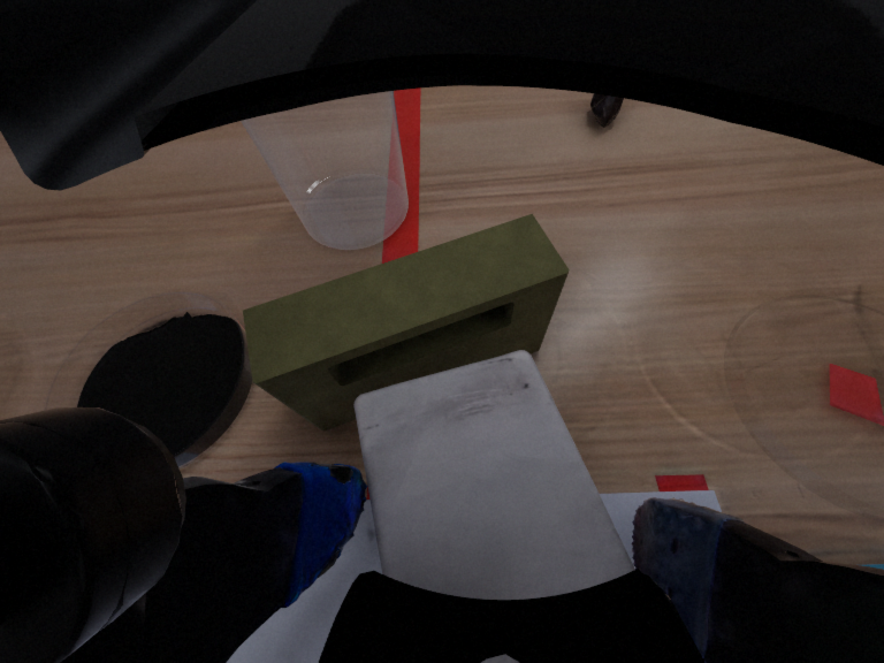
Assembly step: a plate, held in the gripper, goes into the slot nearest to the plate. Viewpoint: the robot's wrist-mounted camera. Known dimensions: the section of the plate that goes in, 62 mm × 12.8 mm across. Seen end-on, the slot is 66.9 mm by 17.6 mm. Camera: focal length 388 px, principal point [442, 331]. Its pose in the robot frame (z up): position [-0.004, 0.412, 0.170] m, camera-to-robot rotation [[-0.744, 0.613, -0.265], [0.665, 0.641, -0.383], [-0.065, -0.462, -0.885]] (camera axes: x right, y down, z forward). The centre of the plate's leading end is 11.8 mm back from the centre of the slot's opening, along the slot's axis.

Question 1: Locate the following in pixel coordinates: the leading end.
[443, 377]
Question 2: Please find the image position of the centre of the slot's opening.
[425, 345]
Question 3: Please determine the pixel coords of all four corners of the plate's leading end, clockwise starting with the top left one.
[353, 392], [527, 345], [522, 363], [361, 408]
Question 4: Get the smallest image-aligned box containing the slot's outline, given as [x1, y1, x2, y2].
[325, 300, 515, 386]
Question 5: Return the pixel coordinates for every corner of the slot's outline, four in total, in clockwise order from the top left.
[325, 368], [515, 300], [510, 325], [341, 386]
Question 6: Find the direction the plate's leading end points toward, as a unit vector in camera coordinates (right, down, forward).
[-0.27, -0.79, 0.55]
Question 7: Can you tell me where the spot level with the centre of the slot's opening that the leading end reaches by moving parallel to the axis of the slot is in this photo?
[431, 348]
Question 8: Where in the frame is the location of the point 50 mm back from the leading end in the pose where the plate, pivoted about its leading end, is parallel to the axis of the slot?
[503, 527]
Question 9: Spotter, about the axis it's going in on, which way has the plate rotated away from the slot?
Clockwise
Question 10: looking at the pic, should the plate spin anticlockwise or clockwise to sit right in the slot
anticlockwise
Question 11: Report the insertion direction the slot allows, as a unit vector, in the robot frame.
[-0.37, -0.93, 0.00]
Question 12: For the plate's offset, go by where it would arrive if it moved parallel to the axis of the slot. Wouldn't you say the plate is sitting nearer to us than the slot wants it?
No
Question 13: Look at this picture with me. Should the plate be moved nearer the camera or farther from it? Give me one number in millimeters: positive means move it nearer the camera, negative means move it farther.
+4.8 mm
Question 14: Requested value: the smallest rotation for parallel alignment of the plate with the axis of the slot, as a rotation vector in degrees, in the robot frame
[-6, 2, 4]
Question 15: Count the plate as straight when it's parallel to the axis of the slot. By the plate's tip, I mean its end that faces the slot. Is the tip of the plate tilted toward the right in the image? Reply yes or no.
yes
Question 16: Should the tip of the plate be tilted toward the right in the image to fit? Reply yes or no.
no
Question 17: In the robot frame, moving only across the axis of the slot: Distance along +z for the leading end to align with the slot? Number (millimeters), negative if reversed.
4.6
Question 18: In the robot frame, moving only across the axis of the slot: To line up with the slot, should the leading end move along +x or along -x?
+x
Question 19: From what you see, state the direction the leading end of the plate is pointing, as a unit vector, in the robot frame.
[-0.42, -0.90, -0.11]
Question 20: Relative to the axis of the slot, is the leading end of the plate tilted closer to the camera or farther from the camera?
farther
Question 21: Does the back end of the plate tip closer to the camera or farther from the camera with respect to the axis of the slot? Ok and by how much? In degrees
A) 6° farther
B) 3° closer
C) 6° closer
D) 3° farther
C
